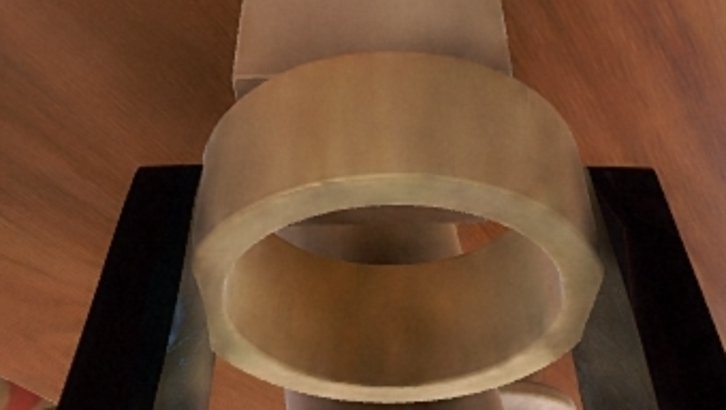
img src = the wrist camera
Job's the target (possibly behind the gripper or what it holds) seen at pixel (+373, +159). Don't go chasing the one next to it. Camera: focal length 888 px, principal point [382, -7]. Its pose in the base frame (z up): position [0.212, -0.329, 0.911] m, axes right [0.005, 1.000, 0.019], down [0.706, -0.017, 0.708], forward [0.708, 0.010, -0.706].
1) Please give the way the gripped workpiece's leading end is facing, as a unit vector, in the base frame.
[0.07, 0.01, -1.00]
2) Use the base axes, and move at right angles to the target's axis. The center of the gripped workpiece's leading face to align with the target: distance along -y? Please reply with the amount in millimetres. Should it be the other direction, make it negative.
1.9
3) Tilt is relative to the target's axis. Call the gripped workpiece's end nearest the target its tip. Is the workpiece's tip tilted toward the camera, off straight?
No.
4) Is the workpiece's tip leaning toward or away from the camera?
It's leaning away from the camera.
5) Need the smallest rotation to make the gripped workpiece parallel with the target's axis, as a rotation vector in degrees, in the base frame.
[-1, 4, 0]
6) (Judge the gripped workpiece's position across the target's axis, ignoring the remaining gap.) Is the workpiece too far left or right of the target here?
right
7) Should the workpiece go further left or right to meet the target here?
left
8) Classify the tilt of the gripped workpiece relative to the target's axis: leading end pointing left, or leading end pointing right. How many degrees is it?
0°
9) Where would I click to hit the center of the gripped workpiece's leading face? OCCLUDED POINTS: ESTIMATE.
[390, 179]
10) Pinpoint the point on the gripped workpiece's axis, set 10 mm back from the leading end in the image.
[392, 260]
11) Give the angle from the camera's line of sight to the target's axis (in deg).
56
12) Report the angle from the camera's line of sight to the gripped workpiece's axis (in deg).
53
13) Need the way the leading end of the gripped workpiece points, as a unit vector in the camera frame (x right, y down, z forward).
[-0.01, -0.66, 0.76]
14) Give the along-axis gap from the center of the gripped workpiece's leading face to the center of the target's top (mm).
2.5
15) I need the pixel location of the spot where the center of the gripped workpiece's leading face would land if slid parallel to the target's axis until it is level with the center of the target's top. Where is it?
[390, 159]
